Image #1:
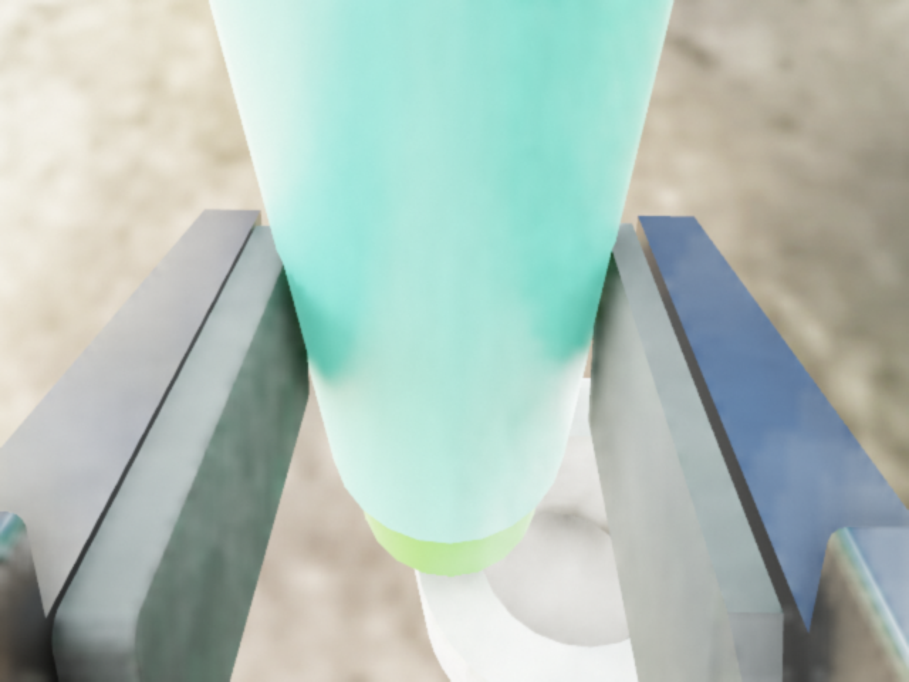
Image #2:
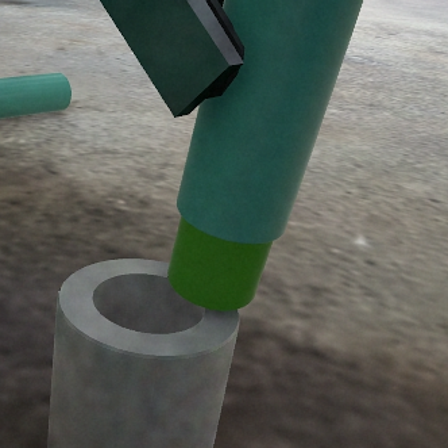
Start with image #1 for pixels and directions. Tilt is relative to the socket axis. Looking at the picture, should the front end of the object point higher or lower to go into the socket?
higher
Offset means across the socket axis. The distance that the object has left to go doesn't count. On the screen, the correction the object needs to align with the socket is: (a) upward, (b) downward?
(b) downward
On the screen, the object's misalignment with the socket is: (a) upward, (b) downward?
(a) upward
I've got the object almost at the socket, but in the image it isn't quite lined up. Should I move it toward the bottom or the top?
bottom
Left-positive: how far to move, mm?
-15.3 mm
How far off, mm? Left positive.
15.3 mm
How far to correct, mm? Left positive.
-15.3 mm
